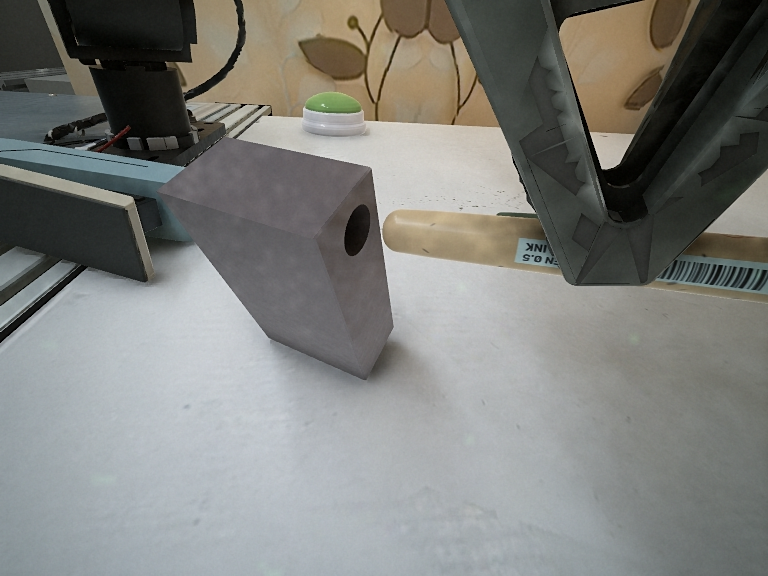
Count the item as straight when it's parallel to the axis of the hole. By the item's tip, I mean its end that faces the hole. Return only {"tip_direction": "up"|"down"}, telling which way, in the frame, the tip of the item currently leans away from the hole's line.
{"tip_direction": "down"}
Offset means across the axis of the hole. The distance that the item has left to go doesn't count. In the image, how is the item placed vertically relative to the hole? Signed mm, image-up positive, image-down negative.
+2 mm
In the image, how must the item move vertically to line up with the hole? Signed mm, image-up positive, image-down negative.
-2 mm
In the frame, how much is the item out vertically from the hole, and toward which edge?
2 mm, toward the top edge
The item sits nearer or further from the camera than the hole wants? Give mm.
Further, 5 mm.
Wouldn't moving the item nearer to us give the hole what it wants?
Yes
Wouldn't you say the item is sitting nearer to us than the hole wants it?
No
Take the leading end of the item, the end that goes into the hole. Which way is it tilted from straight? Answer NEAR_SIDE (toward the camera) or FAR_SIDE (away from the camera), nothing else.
NEAR_SIDE
